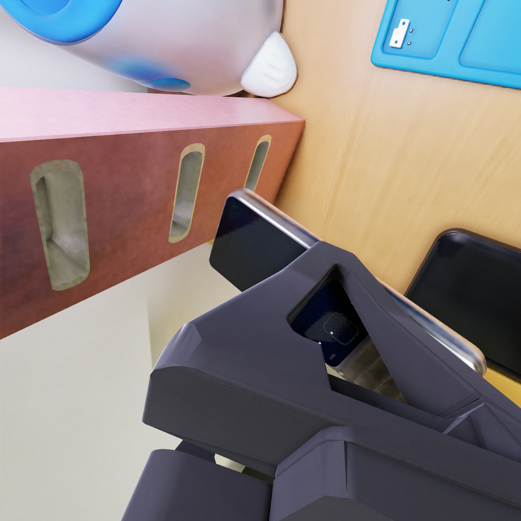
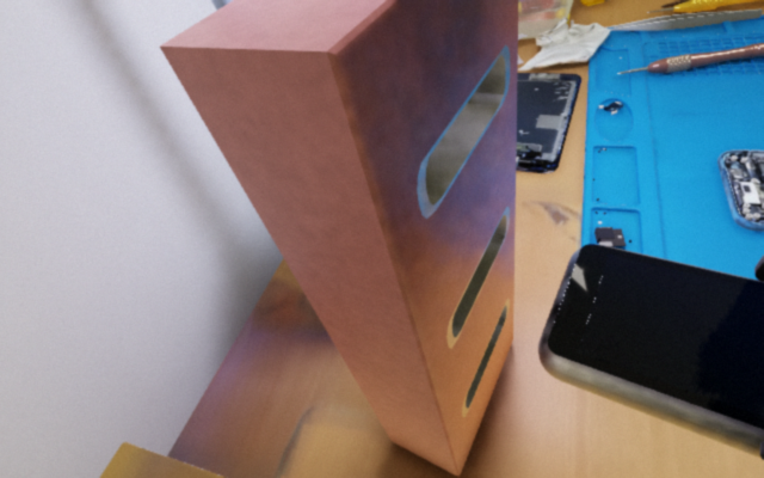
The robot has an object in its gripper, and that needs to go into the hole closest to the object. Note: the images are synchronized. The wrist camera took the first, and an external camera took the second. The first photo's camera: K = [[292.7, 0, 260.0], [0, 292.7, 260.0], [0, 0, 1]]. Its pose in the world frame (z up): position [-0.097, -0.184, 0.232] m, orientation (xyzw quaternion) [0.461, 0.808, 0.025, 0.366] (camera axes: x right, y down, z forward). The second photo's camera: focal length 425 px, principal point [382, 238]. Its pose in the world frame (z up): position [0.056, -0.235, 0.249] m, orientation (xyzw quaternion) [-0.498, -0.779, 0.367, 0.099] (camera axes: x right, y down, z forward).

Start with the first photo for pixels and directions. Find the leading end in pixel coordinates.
[221, 225]
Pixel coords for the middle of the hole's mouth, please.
[185, 198]
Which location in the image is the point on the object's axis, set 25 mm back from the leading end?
[262, 256]
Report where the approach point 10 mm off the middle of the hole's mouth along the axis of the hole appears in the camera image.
[200, 209]
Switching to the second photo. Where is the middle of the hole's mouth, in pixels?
[481, 272]
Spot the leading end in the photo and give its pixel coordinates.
[554, 299]
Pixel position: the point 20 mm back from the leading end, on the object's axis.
[631, 322]
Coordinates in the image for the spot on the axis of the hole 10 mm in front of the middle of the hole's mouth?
[513, 281]
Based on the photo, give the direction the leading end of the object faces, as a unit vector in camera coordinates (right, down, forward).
[-0.84, -0.24, 0.49]
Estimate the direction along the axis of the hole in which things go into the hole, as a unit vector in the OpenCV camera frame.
[-0.85, -0.23, 0.47]
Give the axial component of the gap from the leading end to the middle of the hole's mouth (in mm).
22.6
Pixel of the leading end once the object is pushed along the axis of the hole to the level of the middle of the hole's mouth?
[480, 278]
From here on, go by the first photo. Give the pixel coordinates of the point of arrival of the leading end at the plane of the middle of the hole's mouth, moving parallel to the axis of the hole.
[187, 199]
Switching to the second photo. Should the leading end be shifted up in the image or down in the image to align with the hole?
up
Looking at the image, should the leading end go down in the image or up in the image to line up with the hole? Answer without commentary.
up
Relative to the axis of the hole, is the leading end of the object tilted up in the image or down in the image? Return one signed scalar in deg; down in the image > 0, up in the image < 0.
0
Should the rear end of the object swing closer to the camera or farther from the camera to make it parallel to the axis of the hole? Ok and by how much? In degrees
1° farther
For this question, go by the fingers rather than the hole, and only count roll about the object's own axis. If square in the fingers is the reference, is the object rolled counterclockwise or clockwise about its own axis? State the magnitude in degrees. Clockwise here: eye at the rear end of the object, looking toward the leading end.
0°
